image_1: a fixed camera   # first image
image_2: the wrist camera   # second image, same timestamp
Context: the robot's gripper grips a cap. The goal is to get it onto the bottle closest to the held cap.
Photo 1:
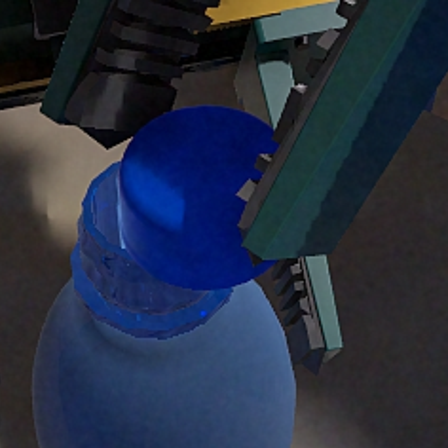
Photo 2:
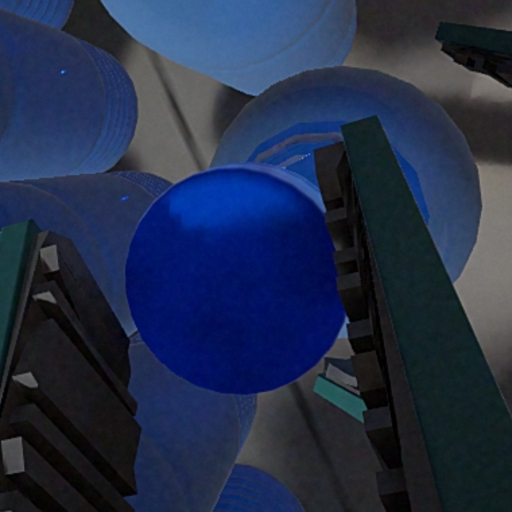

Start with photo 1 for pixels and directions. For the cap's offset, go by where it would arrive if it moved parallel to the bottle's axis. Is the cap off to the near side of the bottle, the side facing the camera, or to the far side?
near

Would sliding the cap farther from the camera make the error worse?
No

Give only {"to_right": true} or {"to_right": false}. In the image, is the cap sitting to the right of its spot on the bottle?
{"to_right": true}

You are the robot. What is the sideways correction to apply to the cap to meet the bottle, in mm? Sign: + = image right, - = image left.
-9 mm
